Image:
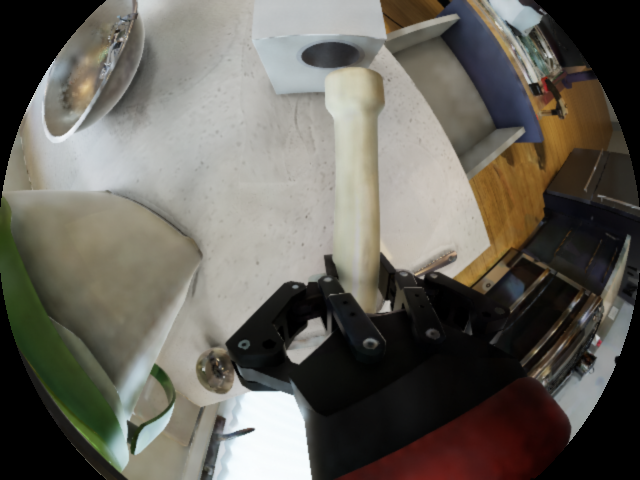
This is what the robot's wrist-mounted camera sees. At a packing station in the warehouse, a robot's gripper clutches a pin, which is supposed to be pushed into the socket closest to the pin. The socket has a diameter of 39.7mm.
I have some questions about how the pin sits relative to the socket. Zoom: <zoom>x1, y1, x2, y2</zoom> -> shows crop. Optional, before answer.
<zoom>150, 0, 500, 350</zoom>
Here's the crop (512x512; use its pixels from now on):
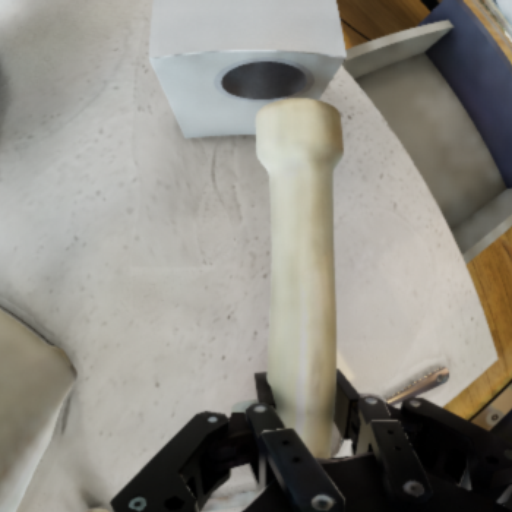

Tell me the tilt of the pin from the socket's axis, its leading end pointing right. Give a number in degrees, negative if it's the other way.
1

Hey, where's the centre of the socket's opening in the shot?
(264, 82)

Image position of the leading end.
(298, 113)

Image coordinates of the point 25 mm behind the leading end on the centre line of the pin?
(300, 162)

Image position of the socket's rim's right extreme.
(307, 81)

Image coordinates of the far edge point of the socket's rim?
(267, 99)

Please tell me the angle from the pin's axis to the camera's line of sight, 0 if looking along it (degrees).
66°

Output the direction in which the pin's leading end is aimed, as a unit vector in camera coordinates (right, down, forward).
[-0.03, -0.95, -0.30]

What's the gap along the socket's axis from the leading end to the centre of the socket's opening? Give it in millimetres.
17.6 mm

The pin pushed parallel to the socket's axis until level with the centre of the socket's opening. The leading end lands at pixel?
(295, 82)

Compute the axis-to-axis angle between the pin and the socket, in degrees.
1°
